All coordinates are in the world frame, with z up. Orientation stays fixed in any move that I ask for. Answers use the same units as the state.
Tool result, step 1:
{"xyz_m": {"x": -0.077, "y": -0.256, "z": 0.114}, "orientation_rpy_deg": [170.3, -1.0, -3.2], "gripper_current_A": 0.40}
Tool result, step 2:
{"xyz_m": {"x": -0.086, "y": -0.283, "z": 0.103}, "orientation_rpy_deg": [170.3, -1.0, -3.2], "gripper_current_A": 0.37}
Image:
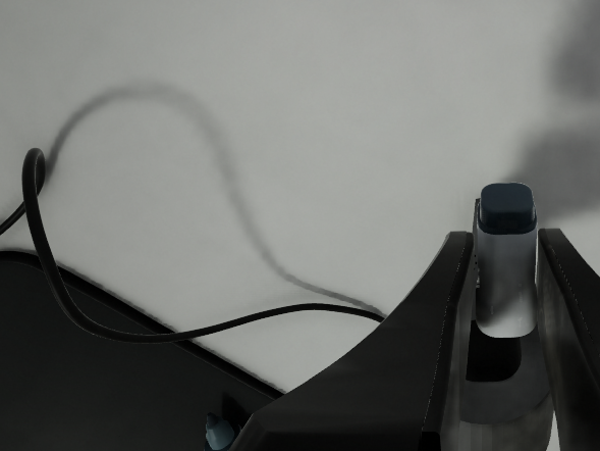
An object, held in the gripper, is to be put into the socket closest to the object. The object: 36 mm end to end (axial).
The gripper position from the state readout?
{"x": -0.086, "y": -0.283, "z": 0.103}

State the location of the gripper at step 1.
{"x": -0.077, "y": -0.256, "z": 0.114}
